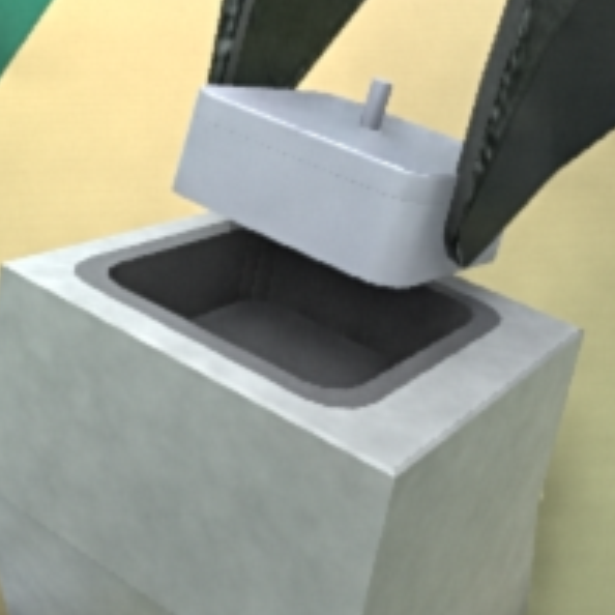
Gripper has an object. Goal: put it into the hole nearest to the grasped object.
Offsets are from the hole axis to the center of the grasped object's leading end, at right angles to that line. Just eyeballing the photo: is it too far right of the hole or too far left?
It's too far right.

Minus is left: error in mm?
5.0 mm

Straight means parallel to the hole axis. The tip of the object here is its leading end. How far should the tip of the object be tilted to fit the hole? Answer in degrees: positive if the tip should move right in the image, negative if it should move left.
+3.7°

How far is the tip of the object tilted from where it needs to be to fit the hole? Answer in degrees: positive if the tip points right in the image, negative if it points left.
-3.7°

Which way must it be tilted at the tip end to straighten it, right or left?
right

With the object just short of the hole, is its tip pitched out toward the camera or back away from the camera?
Out toward the camera

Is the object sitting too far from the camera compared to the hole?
Yes
